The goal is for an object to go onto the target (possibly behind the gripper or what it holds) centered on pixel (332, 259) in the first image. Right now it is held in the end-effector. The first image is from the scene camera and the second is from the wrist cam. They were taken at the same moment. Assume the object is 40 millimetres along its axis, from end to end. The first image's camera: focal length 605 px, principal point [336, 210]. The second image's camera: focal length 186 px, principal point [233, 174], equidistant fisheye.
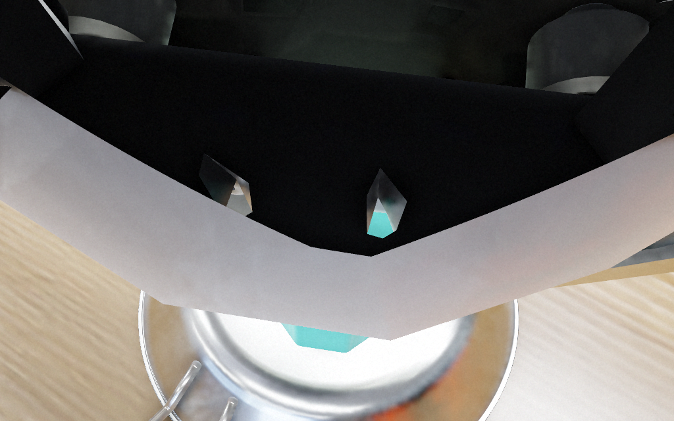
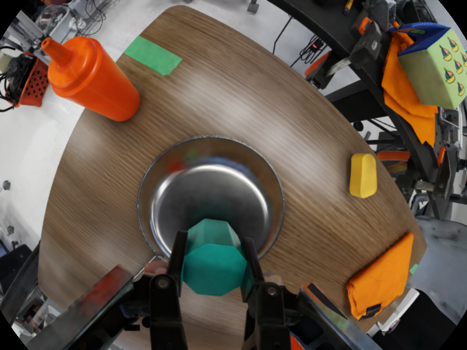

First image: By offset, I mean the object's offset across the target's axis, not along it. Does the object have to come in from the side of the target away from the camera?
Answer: No
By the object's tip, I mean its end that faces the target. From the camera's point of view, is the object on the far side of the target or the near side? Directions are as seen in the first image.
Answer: The near side
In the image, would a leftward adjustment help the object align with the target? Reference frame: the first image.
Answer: Yes
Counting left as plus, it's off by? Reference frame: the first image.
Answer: -1 mm
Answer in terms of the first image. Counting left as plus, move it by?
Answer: 1 mm
